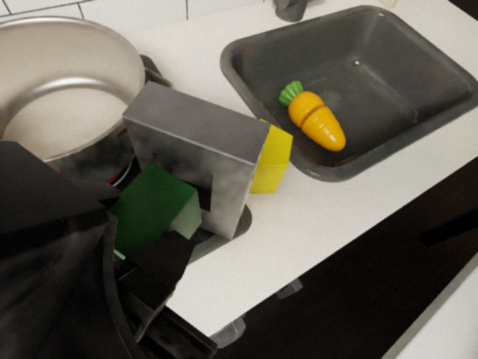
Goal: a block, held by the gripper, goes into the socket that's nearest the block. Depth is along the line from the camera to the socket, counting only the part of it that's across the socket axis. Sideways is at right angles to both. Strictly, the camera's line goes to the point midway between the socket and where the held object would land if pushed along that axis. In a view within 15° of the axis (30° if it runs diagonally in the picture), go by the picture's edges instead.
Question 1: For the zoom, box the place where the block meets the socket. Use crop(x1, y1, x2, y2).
crop(90, 80, 270, 260)
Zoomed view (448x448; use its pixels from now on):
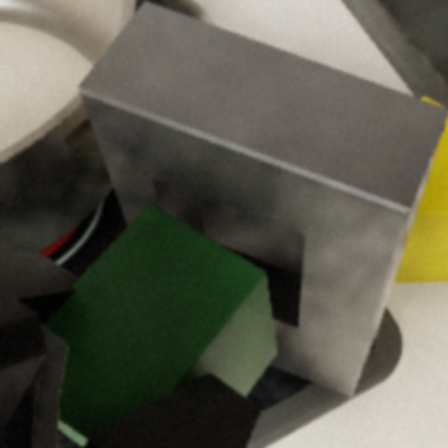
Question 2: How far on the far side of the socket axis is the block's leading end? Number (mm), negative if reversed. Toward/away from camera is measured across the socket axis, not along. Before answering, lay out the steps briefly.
Leading end at (220, 284), socket at (234, 262)
Gap along the axis ≈ 5.5 mm
Pushed straight in, it lands at (232, 262)
Its miss has a component of 0.8 px away from the camera
Scale that way ≈ 1.99 px/mm
Offset = 0.8 / 1.99 = 0.4 mm
Answer: 0.4
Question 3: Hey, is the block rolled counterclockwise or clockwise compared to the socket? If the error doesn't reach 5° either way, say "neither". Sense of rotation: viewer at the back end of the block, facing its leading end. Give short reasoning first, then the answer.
Across its leading end, its midline runs from (169, 254) to (273, 316)
Matched to the socket, that would run from (169, 252) to (273, 317)
So it's rolled about 3° counterclockwise
Answer: neither
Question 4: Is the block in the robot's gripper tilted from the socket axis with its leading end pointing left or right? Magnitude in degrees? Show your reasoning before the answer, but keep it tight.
Leading end at (220, 284)
30 mm back along its center line: (118, 409)
If it were straight, that would be at (146, 423)
The difference has a component of 31.6 px left
At about 5.67 px/mm, that's 31.6 / 5.67 = 5.6 mm
Its back end leans asin(5.6 / 30) = 11° that way, so its leading end points right
Answer: Right, 11°
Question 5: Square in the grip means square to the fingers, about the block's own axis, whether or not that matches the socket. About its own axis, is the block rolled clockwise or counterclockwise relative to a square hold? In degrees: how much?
Counterclockwise, 7°
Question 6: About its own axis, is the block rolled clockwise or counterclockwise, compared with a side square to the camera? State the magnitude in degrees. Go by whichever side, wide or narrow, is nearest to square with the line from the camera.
Counterclockwise, 22°
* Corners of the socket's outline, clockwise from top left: (152, 178), (305, 235), (298, 328), (180, 282)
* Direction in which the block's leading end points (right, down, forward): [0.52, -0.73, 0.45]
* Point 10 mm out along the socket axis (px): (212, 303)
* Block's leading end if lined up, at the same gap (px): (222, 284)
